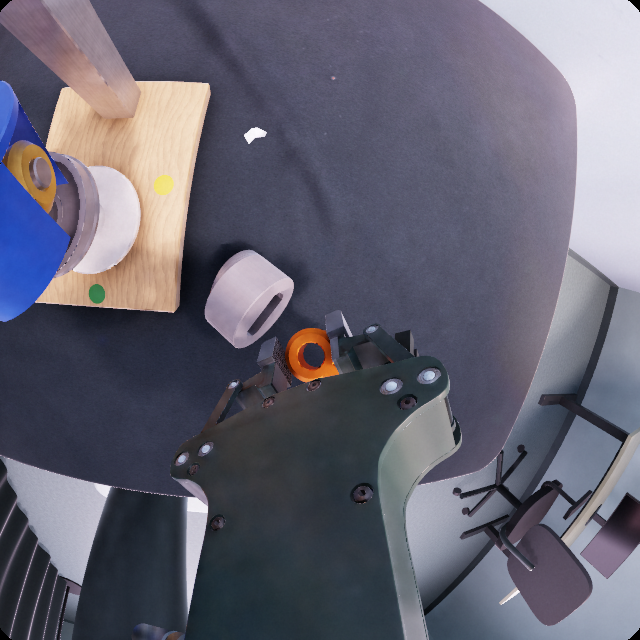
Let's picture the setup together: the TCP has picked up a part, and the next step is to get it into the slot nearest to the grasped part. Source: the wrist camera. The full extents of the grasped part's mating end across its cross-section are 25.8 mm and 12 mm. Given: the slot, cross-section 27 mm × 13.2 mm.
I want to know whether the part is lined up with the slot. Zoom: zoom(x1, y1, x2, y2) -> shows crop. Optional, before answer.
zoom(210, 260, 380, 430)
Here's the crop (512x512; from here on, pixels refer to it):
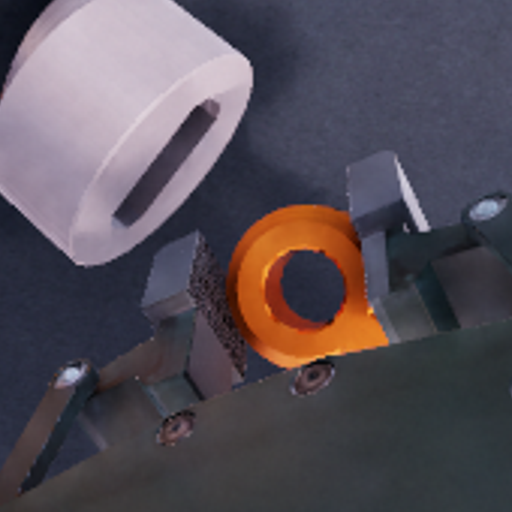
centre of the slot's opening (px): (166, 165)
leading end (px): (248, 236)
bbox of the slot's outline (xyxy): [110, 98, 221, 228]
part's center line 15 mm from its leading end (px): (321, 294)
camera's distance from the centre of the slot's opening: 15.5 cm
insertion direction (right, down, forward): [-0.77, -0.61, 0.17]
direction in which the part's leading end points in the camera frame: [-0.78, -0.60, 0.16]
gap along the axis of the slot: 19.0 mm
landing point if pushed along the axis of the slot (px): (162, 164)
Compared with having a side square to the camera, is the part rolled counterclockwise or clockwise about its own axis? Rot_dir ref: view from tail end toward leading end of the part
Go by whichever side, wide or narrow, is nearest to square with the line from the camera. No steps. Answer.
counterclockwise
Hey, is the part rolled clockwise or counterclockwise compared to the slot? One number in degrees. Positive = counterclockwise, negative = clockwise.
+3
